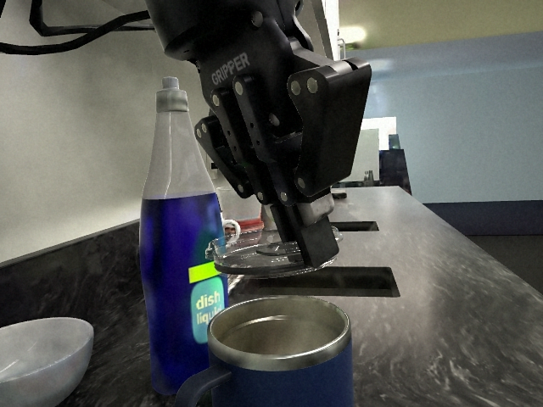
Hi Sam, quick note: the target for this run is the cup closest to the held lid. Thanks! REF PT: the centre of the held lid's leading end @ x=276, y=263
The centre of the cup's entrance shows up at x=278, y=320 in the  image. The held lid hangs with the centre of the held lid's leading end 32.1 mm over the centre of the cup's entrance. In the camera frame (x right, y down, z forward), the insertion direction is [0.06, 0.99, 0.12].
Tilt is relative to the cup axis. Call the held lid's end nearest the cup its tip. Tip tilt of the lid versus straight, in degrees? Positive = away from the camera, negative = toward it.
-4°

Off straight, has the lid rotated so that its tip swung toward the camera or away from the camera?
Toward the camera

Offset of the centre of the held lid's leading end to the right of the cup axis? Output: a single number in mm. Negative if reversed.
1

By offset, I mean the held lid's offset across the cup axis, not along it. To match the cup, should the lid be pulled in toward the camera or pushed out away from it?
Pulled in

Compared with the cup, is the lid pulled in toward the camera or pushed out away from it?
Pushed out

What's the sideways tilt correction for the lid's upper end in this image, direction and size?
Right, 3°

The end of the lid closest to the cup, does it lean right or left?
It leans right.

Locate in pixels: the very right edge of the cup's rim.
x=345, y=316

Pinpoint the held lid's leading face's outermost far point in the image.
x=276, y=252

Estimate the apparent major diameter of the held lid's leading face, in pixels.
122 px

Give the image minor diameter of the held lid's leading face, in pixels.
26 px

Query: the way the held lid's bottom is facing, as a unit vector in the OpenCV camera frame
[0.11, 0.99, 0.05]

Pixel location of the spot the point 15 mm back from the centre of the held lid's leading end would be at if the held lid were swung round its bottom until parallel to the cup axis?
x=275, y=240

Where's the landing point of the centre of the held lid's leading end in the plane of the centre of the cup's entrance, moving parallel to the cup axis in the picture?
x=279, y=309

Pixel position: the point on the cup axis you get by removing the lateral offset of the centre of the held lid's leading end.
x=275, y=270
